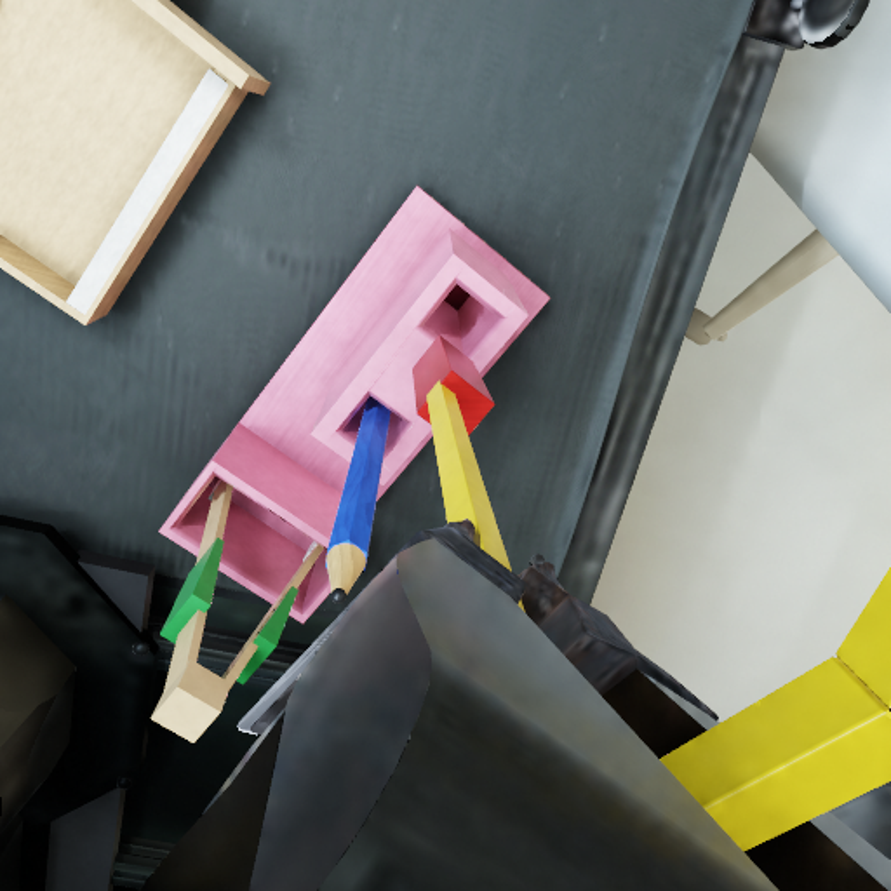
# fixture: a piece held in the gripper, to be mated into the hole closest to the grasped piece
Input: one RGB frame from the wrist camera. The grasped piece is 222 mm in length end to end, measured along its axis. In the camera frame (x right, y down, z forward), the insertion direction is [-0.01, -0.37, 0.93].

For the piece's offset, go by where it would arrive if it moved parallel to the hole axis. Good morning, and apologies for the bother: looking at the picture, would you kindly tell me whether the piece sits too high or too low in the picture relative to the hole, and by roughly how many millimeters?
Too low, by 12 mm
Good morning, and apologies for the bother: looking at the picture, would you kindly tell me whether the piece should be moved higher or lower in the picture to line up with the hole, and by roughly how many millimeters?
Higher, by 12 mm
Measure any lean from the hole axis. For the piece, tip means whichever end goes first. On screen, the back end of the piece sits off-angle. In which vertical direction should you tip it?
Down
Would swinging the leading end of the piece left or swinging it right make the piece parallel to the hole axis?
right
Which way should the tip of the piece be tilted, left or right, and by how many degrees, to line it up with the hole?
Right, 2.8 degrees
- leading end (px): (442, 365)
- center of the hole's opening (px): (460, 323)
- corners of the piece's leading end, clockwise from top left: (439, 334), (473, 361), (445, 395), (411, 369)
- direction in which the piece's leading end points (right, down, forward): [-0.06, -0.29, 0.95]
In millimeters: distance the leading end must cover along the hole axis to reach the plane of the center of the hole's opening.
Can't tell exactly from nearly end-on: about 5 to 33 mm. A side view would settle it.
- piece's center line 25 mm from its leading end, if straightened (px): (443, 387)
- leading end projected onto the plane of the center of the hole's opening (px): (442, 355)
